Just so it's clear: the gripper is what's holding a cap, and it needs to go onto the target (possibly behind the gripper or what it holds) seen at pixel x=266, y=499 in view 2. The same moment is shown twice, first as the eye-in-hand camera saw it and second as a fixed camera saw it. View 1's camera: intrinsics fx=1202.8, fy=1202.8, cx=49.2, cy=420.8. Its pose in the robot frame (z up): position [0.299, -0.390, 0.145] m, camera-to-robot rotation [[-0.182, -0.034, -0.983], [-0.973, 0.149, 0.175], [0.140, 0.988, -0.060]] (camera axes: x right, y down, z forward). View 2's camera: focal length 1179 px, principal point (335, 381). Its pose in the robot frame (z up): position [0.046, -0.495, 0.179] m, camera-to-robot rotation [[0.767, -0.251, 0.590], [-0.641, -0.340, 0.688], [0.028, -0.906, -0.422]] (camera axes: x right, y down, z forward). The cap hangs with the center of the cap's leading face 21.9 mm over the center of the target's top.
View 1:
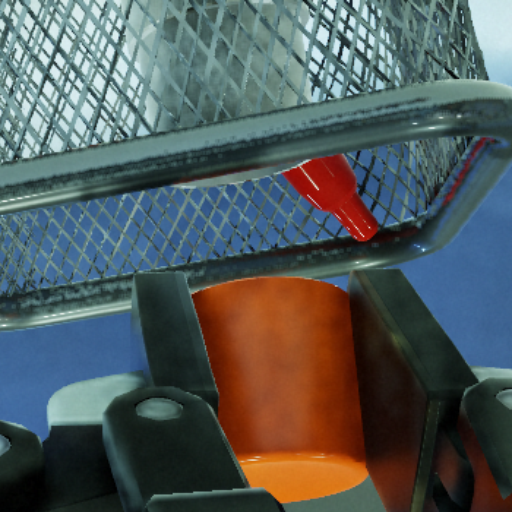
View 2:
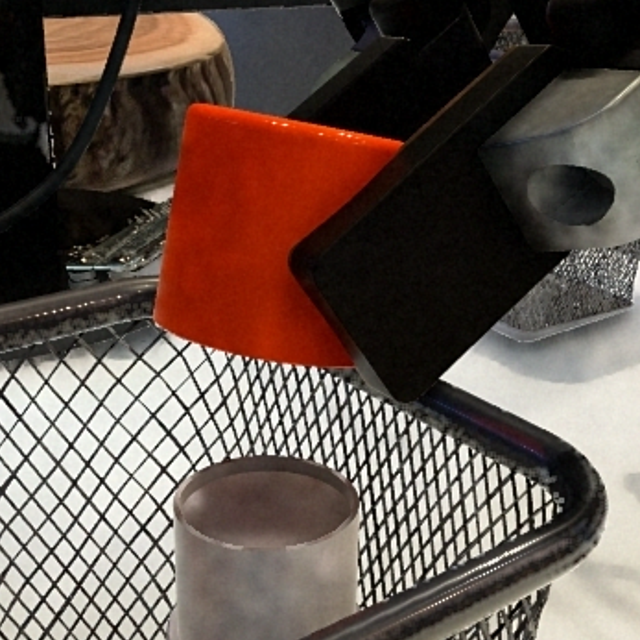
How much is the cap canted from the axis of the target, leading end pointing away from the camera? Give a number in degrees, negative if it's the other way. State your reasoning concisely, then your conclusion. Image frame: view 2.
If it were straight, the cap would be seen about 67° from end-on
It's seen about 79° from end-on
Its rear end leans 79 - 67 = 12° away from the camera, so its leading end points toward the camera
Answer: -12

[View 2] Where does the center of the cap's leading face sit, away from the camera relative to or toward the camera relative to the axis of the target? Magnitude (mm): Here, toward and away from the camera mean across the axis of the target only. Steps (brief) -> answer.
View 2: leading end at (266, 337), target at (266, 499)
View 1: leading end at (256, 314), target at (237, 165)
Let g be the gap along the axis, d the offset away from view 2's camera, and s the offset to the right in view 2
s ≈ -0.1 mm
In view 2 it looks 19.1 mm out along the axis: 0.86 g + 0.51 d = 19.1
In view 1 it looks -0.5 mm across the axis (right is positive): -0.79 d + 0.61 s = -0.5
Solving: g = 21.9 mm, d = 0.6 mm
Answer: Away, 0.6 mm

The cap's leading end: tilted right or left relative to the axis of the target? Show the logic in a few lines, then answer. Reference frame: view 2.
Leading end at (266, 337)
20 mm back along its center line: (296, 169)
If it were straight, that would be at (267, 172)
The difference has a component of 29.7 px right
At about 8.81 px/mm, that's 29.7 / 8.81 = 3.4 mm
Its rear end leans asin(3.4 / 20) = 10° that way, so its leading end points left
Answer: Left
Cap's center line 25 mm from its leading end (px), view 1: (271, 482)
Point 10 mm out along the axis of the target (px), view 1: (247, 233)
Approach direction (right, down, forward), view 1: [-0.14, -0.99, 0.06]
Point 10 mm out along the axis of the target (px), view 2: (266, 428)
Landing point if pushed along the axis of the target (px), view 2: (265, 497)
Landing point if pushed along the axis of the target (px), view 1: (234, 165)

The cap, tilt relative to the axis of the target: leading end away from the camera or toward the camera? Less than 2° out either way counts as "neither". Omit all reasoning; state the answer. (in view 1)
Away

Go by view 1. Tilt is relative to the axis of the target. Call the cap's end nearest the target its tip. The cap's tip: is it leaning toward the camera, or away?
away
